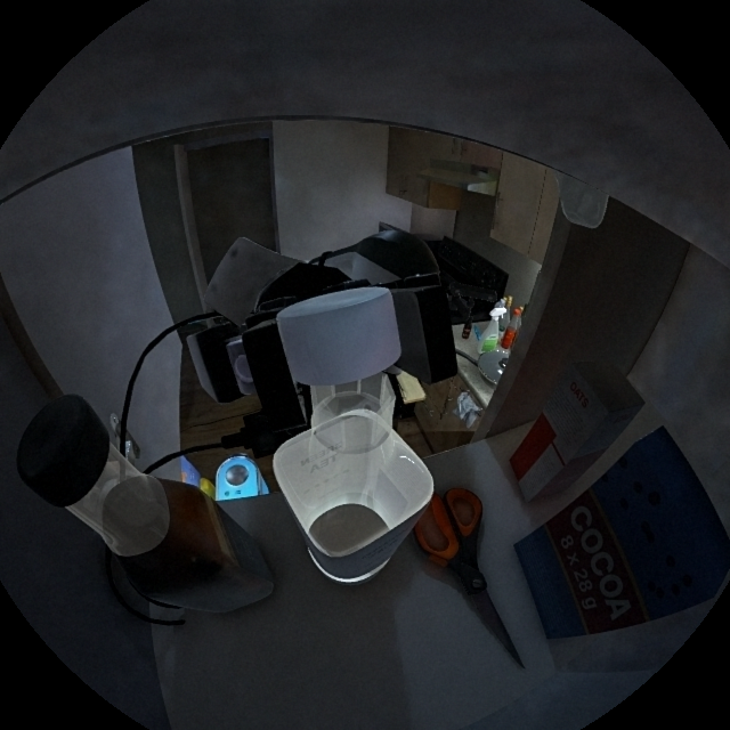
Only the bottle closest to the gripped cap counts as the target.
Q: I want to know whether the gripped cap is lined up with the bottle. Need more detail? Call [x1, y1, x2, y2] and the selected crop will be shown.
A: [250, 180, 480, 410]
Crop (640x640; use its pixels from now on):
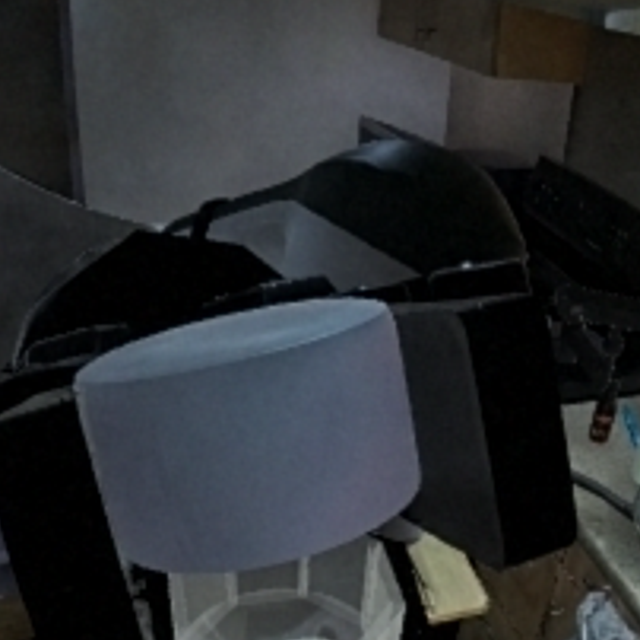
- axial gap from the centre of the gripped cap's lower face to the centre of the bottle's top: 9 mm
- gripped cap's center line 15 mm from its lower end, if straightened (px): (266, 367)
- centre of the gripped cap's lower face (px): (267, 501)
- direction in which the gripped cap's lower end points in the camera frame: [0.19, 0.91, 0.37]
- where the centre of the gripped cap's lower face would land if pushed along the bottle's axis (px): (268, 568)
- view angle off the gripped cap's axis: 70°
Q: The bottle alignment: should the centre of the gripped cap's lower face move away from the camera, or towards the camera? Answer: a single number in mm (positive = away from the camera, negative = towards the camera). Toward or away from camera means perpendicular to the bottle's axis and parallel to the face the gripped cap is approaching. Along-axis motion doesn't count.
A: -2
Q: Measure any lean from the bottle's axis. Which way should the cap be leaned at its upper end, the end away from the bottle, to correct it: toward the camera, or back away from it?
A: Toward the camera
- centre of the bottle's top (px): (283, 585)
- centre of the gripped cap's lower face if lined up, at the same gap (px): (284, 517)
